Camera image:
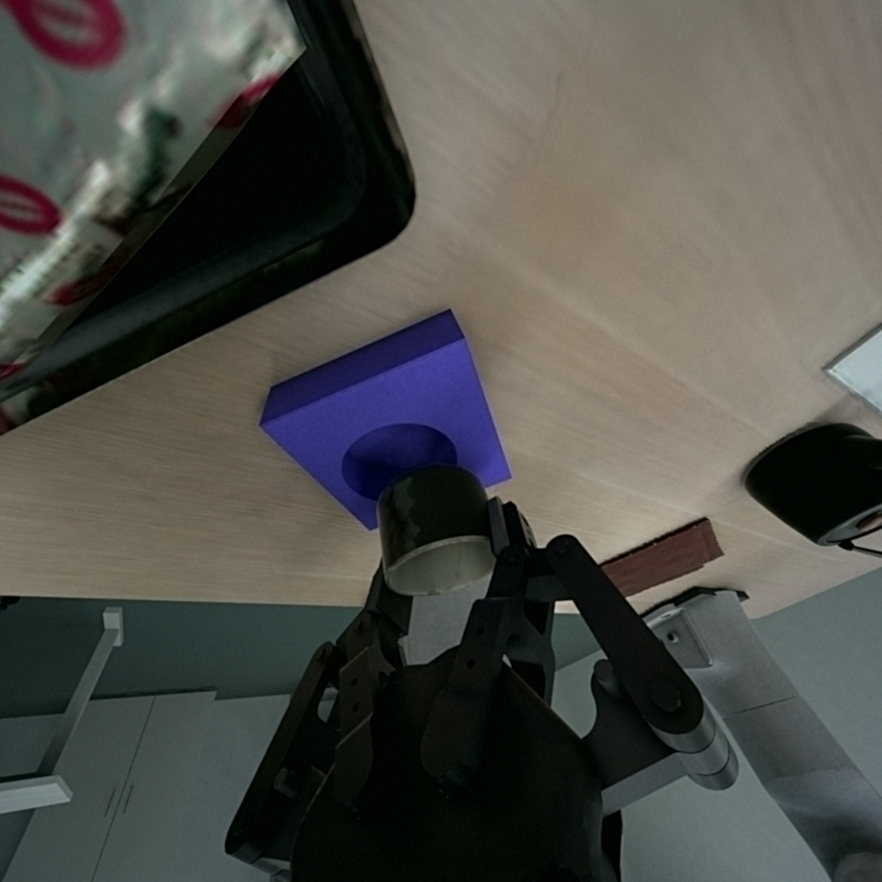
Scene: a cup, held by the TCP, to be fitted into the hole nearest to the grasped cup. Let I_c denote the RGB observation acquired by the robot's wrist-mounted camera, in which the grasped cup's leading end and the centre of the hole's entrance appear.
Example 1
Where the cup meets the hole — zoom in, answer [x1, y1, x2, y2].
[250, 330, 540, 620]
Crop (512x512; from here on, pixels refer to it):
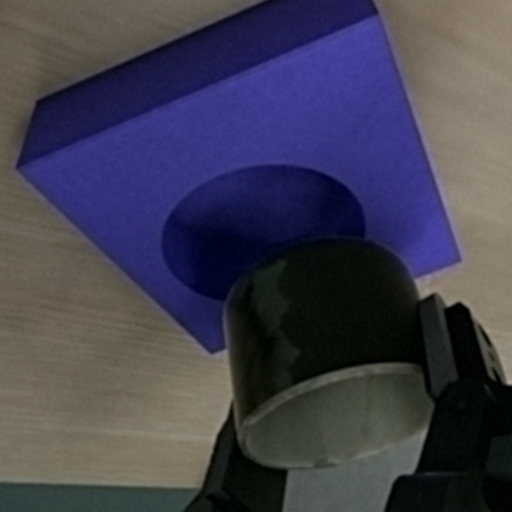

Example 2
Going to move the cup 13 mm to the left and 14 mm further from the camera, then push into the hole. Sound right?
Not yet. That move goes the wrong way. Swing the cup's back end 3 degrees nearer to the camera, pivoting on its leading end. Move the cup 13 mm to the left and 14 mm nearer to the camera. Then guide it straight in.

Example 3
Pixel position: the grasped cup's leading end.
(316, 287)

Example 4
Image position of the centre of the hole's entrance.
(266, 242)

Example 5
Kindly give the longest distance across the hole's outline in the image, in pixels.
206

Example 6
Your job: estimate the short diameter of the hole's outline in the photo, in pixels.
137

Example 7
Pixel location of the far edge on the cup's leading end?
(321, 330)

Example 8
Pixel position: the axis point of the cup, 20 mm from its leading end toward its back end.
(329, 344)

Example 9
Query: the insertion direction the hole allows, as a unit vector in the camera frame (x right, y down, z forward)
[-0.18, -0.68, 0.71]

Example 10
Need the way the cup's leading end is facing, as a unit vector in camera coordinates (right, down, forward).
[-0.21, -0.71, 0.67]

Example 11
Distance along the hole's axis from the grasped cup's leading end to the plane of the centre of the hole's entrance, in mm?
10 mm

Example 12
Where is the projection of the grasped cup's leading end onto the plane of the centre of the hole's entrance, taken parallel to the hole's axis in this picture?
(311, 263)

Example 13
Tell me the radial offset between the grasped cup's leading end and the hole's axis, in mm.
19

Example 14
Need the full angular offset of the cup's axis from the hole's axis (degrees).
4
